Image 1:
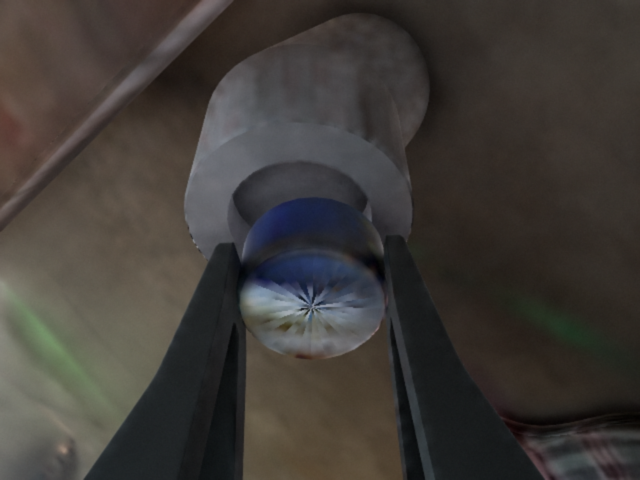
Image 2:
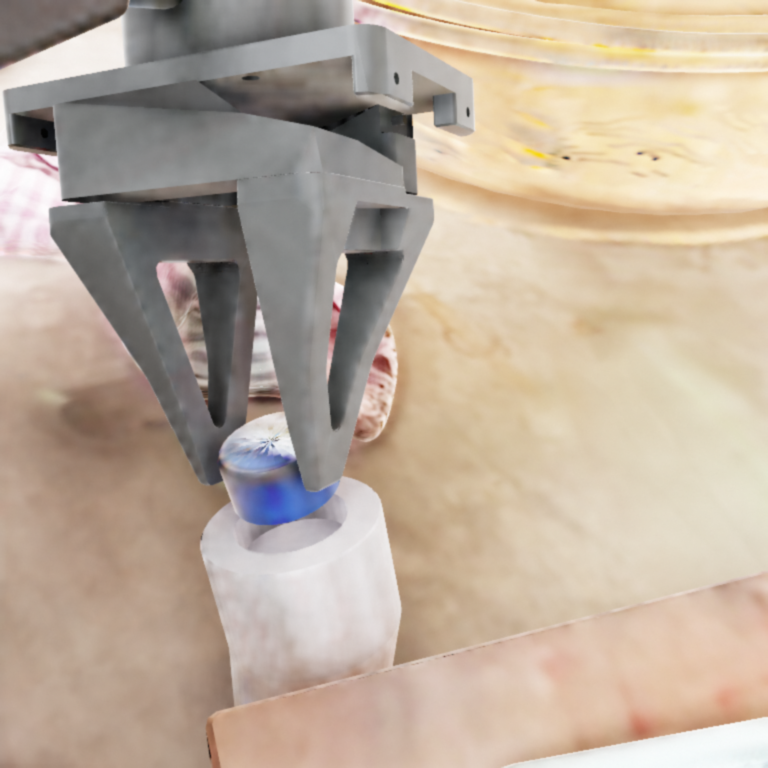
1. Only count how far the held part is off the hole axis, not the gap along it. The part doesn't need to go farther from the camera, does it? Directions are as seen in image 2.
No, it doesn't.
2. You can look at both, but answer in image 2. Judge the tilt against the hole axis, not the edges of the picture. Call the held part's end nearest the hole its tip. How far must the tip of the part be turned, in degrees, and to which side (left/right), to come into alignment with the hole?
4.8 degrees, left
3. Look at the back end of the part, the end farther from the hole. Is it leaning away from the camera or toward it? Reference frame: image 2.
Toward it
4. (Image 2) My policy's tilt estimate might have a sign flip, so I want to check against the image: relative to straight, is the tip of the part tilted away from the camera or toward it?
The tip is tilted away from the camera.
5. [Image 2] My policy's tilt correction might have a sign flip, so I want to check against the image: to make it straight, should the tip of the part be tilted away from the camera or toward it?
The tip should be tilted toward the camera.
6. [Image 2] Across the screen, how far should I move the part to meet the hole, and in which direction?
1 mm to the left
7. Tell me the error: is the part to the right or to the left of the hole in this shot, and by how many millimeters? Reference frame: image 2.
To the right, 1 millimeter
